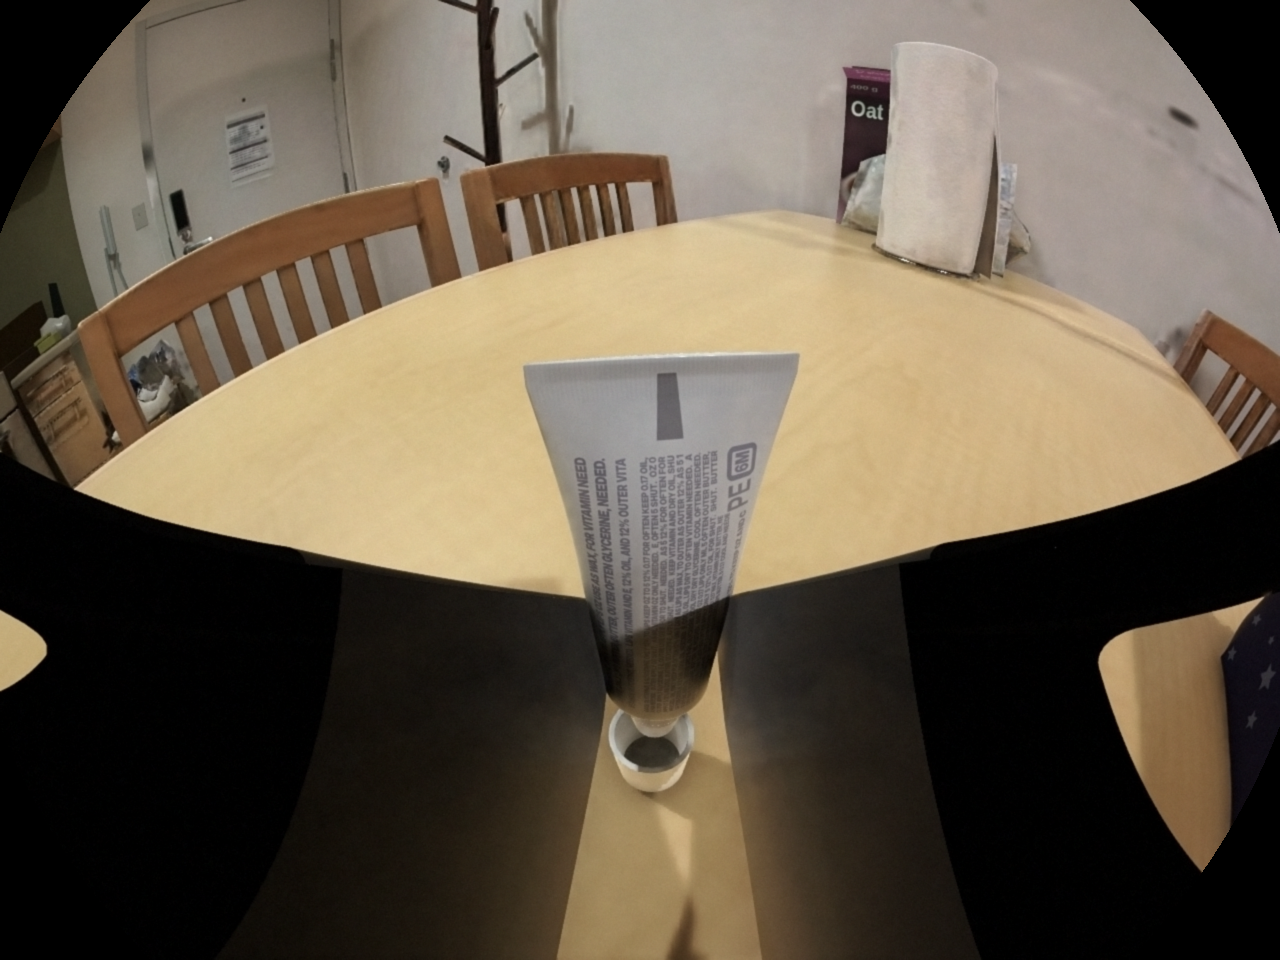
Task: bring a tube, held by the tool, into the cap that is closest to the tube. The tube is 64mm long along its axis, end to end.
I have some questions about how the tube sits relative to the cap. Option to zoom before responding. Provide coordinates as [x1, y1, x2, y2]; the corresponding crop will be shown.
[550, 580, 760, 790]
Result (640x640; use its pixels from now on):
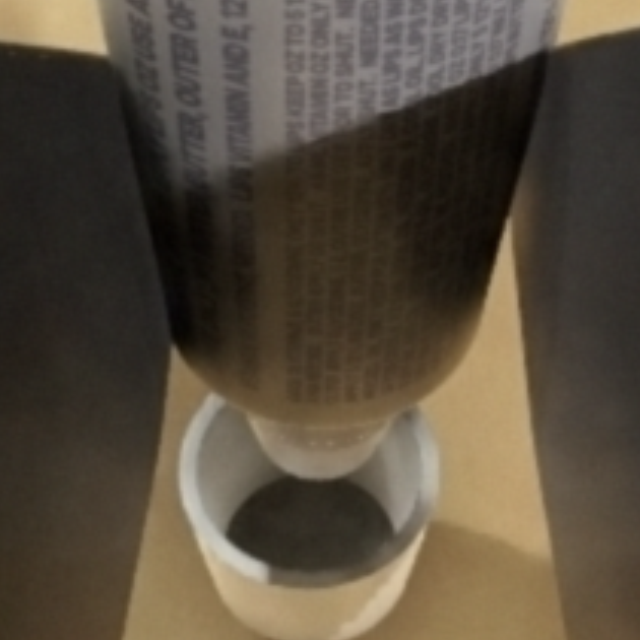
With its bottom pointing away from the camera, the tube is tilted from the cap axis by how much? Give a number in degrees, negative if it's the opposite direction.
-5
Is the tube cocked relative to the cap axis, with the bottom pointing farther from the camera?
no
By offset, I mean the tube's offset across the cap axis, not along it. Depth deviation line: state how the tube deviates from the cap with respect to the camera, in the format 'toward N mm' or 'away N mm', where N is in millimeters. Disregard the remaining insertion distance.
away 2 mm
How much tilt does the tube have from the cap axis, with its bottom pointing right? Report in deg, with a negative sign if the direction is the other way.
-1
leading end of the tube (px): (318, 432)
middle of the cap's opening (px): (309, 468)
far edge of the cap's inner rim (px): (311, 370)
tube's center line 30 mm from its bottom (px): (333, 112)
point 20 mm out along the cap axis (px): (310, 324)
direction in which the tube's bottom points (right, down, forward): [0.00, 0.83, 0.56]
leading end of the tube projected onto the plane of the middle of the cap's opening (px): (318, 439)
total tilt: 5°
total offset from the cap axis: 2 mm
